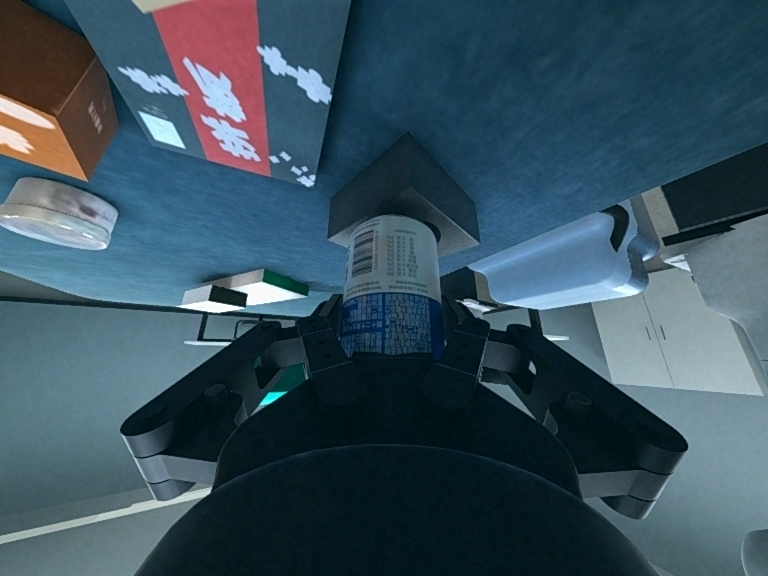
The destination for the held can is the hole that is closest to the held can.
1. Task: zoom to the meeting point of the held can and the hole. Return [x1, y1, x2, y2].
[230, 150, 530, 450]
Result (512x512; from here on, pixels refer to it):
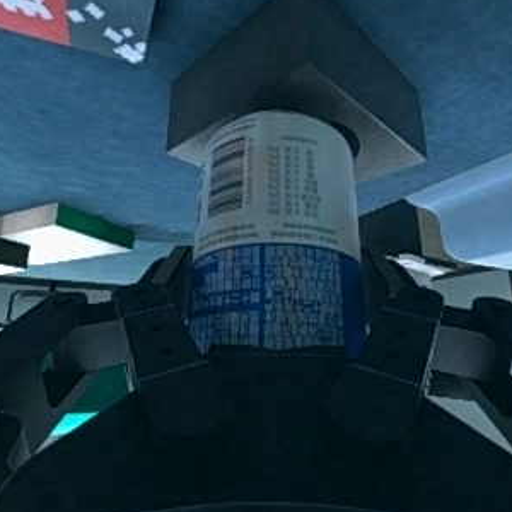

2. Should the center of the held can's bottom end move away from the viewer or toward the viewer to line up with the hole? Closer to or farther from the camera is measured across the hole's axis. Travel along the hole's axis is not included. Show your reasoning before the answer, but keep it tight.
Leading end at [276, 146], hole at [293, 153]
Gap along the axis ≈ 10.6 mm
Pushed straight in, it lands at [276, 125]
Its miss has a component of 28.6 px toward the viewer
Scale that way ≈ 1.09 px/mm
Offset = 28.6 / 1.09 = 26.2 mm
Answer: away

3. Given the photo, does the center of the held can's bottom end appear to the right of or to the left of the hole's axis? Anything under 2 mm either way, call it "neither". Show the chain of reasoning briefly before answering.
Leading end at [276, 146], hole at [293, 153]
Gap along the axis ≈ 10.6 mm
Pushed straight in, it lands at [276, 125]
Its miss has a component of 16.3 px to the left
Scale that way ≈ 2.08 px/mm
Offset = 16.3 / 2.08 = 7.8 mm
Answer: left

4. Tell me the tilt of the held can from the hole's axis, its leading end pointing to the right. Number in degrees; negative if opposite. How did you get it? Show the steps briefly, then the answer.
Leading end at [276, 146]
50 mm back along its center line: [276, 253]
If it were straight, that would be at [277, 256]
The difference has a component of 1.2 px to the left
At about 2.51 px/mm, that's 1.2 / 2.51 = 0.5 mm
Its tail end leans asin(0.5 / 50) = 1° that way, so its leading end points to the right
Answer: 1

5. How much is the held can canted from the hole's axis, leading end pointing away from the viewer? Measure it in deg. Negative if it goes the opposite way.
6

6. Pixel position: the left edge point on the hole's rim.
[228, 155]

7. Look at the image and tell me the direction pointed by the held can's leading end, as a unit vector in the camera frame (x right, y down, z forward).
[0.02, -0.93, 0.38]

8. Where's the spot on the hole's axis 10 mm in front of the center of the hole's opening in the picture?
[293, 171]

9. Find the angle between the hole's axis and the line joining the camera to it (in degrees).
61°
